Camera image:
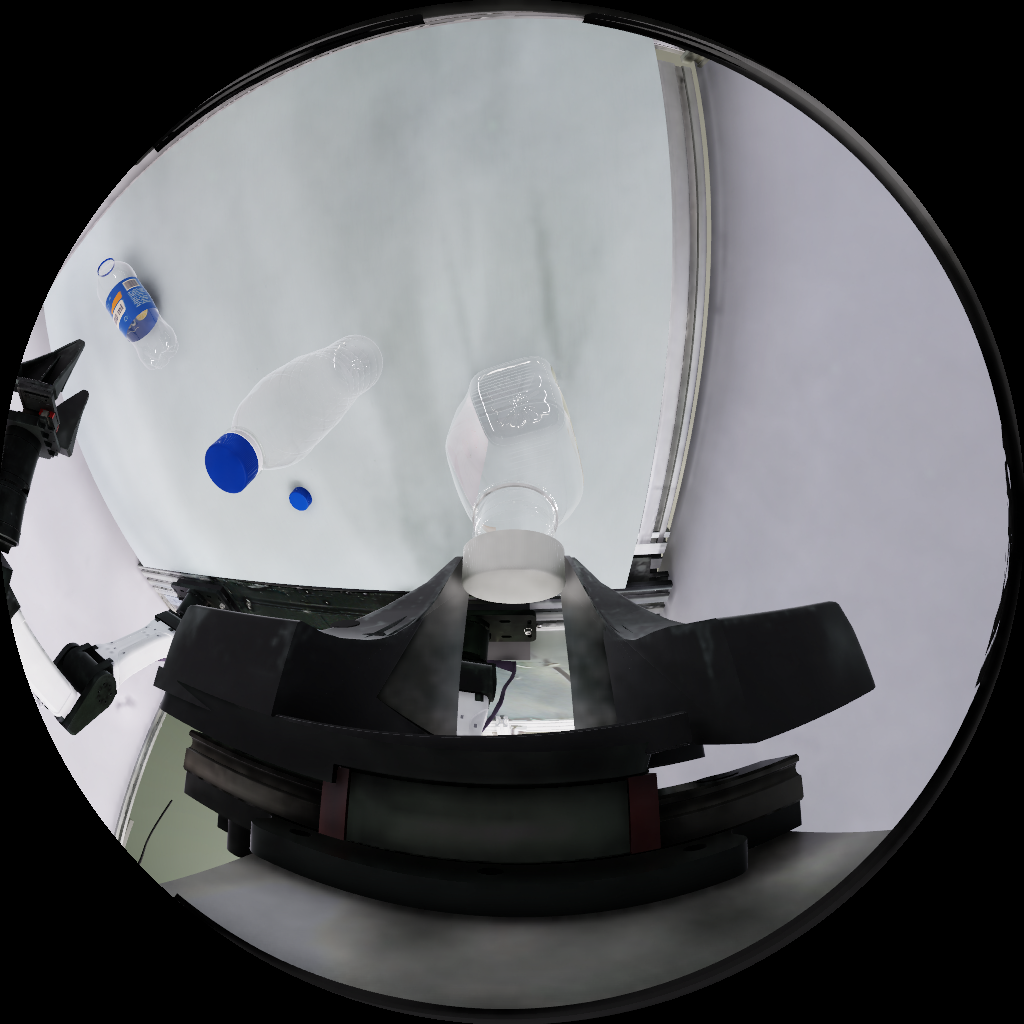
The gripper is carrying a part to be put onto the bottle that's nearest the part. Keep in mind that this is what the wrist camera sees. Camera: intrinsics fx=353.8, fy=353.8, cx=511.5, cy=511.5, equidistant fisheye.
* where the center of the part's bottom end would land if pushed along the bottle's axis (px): [514, 534]
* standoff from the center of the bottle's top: 12.9 mm
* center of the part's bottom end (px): [513, 553]
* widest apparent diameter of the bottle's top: 80 px
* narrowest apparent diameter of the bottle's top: 60 px
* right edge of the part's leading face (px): [564, 553]
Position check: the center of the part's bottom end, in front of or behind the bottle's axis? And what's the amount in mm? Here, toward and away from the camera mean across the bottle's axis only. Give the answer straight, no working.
4.7 mm in front
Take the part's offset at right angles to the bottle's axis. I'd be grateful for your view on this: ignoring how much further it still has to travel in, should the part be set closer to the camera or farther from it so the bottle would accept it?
farther
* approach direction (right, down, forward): [0.02, -0.58, 0.81]
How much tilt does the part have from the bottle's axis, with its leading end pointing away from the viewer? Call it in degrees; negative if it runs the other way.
-21.9
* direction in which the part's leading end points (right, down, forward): [0.01, -0.85, 0.53]
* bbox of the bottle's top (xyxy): [474, 509, 555, 570]
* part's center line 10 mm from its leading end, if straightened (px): [513, 570]
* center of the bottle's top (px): [514, 542]
